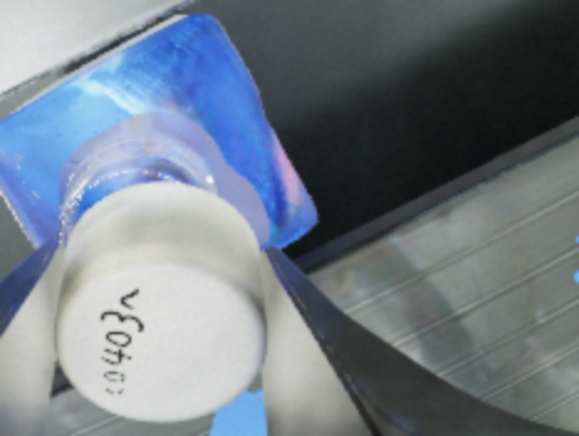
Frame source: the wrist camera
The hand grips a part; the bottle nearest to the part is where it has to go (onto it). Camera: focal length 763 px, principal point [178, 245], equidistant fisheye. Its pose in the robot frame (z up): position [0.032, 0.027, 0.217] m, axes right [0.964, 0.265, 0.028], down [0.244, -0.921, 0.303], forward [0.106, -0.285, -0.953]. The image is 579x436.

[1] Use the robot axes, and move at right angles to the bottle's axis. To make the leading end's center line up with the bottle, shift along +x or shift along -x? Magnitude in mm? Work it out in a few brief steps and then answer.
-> Move right ≈ -6.0 mm, along [0.97, 0.23, 0.00]
Move farther from the camera ≈ -3.4 mm, along [0.23, -0.97, 0.00]
x: -6.0 × 0.97 + -3.4 × 0.23 = -6.6 mm
So: -x, 6.6 mm
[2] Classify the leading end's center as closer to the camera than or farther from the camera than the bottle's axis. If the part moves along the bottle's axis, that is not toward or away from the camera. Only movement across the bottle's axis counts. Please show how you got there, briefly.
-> Leading end at [162, 269], bottle at [134, 244]
Gap along the axis ≈ 5.6 mm
Pushed straight on, it lands at [162, 260]
Its miss has a component of 15.2 px farther from the camera
Scale that way ≈ 4.51 px/mm
Offset = 15.2 / 4.51 = 3.4 mm
So: farther
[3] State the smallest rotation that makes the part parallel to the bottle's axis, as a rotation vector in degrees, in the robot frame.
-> [-14, -2, 0]
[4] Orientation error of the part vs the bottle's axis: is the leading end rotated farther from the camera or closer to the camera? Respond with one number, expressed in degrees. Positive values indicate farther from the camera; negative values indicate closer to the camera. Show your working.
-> If it were straight, the part would be seen about 19° from end-on
It's seen about 34° from end-on
Its rear end leans 34 - 19 = 15° farther from the camera, so its leading end points closer to the camera
So: -15
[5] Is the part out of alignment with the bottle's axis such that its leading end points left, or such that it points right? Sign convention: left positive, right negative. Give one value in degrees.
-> -1
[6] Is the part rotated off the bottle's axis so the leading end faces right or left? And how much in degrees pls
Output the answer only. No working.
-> right, 1°
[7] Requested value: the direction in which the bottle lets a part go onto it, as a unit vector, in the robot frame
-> [0.00, 0.00, -1.00]
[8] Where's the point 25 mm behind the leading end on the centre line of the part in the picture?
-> [160, 347]
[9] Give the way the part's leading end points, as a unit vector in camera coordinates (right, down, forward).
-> [0.00, -0.53, 0.85]
